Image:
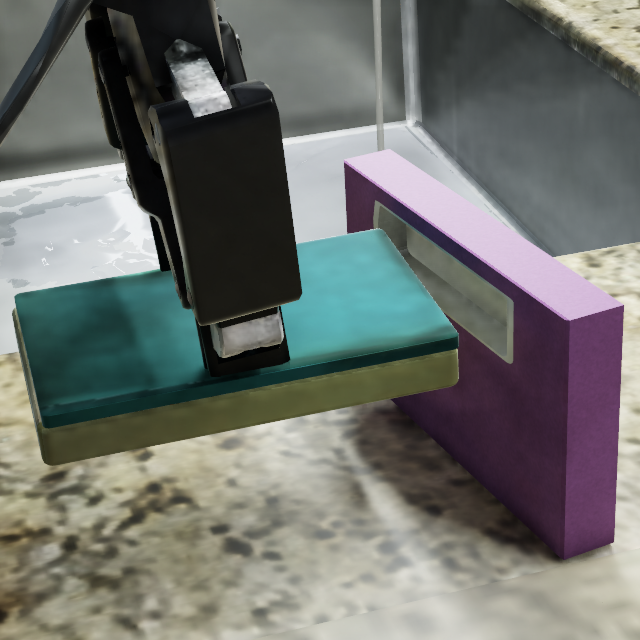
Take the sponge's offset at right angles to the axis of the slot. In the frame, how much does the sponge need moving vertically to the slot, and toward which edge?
5.5 mm, toward the top edge

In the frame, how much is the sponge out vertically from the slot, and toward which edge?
5.5 mm, toward the bottom edge

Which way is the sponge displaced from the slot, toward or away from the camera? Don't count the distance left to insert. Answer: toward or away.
toward

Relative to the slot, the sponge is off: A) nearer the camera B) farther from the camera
A

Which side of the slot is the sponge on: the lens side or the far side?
the lens side

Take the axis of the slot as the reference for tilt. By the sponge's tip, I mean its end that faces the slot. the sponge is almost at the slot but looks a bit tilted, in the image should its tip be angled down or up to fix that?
its tip should be angled up.

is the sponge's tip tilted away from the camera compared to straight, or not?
no
